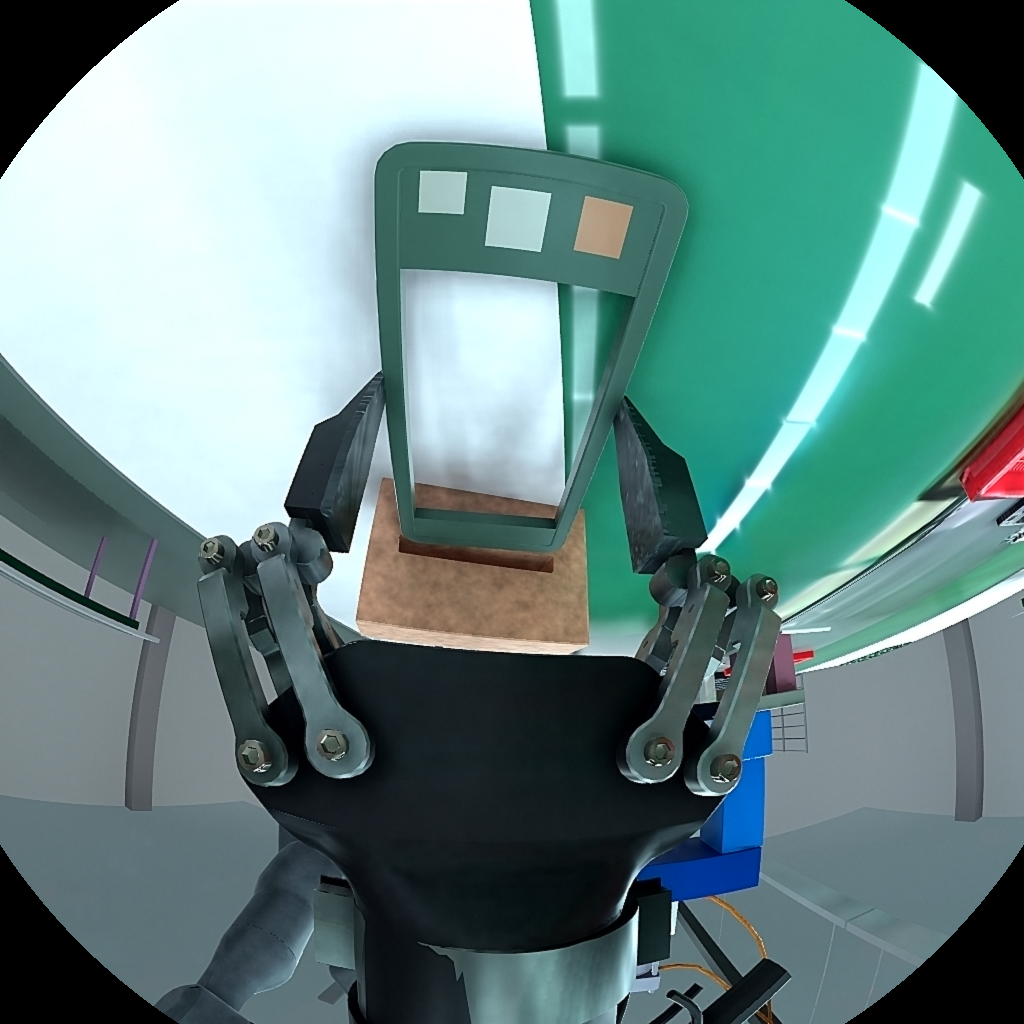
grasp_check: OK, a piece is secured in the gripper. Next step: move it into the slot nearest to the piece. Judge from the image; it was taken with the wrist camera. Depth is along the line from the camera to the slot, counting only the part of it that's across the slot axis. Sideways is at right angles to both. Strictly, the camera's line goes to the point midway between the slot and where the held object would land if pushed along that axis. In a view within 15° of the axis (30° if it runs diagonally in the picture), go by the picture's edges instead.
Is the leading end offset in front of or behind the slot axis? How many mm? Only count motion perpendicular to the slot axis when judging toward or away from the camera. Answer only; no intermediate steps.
4 mm behind
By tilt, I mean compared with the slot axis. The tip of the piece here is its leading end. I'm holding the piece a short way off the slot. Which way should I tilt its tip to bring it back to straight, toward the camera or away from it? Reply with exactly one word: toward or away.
away
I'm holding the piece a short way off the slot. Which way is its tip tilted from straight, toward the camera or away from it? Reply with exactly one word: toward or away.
toward
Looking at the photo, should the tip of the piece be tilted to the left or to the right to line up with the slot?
To the left.
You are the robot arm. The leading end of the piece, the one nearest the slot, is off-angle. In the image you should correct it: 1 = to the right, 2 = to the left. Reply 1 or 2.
2
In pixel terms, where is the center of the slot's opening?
x=477, y=554
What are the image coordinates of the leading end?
x=482, y=542
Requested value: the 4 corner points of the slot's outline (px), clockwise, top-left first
x=399, y=534, x=553, y=556, x=553, y=573, x=396, y=551
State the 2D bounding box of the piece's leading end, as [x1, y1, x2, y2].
[410, 530, 552, 554]
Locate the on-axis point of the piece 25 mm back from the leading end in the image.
x=486, y=511
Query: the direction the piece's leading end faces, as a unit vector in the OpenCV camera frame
[-0.13, 0.60, 0.79]
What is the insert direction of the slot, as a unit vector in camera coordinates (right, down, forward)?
[-0.26, 0.45, 0.85]
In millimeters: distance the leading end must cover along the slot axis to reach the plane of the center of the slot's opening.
7 mm
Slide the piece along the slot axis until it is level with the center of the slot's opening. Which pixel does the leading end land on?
x=479, y=548
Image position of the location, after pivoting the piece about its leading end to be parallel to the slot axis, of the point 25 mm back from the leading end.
x=493, y=520
